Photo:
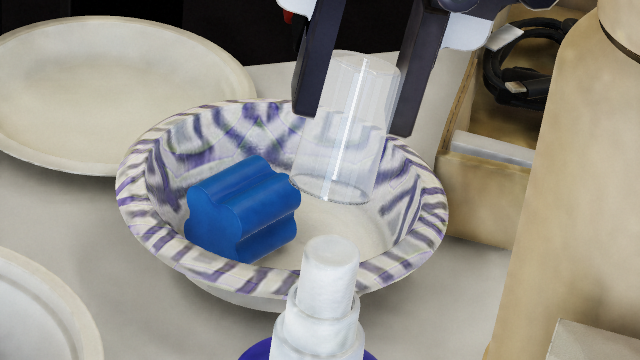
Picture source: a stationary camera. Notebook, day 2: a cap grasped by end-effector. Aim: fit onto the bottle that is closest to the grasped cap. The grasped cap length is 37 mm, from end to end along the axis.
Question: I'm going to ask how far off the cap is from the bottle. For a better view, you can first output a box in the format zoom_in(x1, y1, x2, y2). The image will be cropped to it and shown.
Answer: zoom_in(130, 0, 470, 340)
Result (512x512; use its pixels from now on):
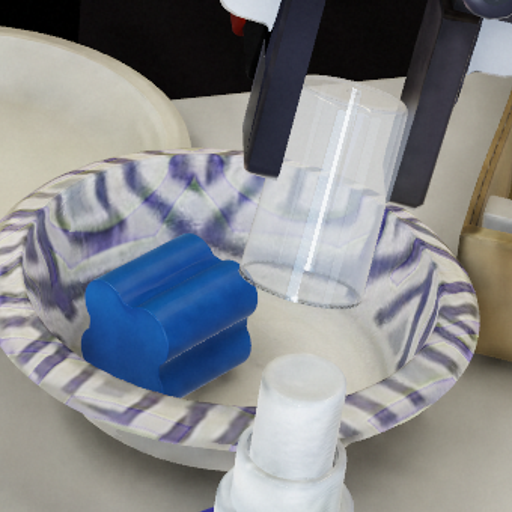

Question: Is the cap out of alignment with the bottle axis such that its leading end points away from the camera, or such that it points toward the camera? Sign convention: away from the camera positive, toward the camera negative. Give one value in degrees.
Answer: -19.3

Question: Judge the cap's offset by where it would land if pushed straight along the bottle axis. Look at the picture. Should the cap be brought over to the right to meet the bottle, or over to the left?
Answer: right

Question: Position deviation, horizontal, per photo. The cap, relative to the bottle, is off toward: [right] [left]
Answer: Left

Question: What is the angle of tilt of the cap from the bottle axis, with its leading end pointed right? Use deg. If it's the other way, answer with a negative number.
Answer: -7.2

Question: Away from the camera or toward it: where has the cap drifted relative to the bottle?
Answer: Toward it
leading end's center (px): x=300, y=285
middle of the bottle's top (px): x=305, y=376
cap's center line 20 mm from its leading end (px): x=328, y=181
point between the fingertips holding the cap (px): x=330, y=169
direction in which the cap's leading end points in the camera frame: [-0.25, 0.93, 0.27]
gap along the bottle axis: 23.3 mm
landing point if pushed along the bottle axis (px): x=286, y=386
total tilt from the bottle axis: 20.5°
